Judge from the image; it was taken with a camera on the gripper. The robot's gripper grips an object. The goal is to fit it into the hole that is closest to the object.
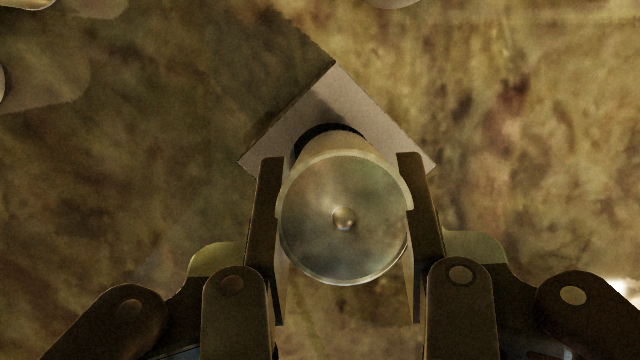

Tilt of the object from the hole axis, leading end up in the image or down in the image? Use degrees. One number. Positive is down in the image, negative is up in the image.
5.5
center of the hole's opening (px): (331, 165)
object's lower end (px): (338, 172)
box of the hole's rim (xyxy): [288, 122, 374, 207]
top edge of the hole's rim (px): (332, 122)
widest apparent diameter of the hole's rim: 86 px
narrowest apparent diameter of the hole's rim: 84 px
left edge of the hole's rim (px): (288, 165)
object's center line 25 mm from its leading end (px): (339, 182)
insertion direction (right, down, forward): [0.00, -0.23, 0.97]
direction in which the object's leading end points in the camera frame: [0.02, -0.14, 0.99]
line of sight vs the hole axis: 11.8 degrees
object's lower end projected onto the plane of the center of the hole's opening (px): (337, 166)
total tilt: 5.5 degrees
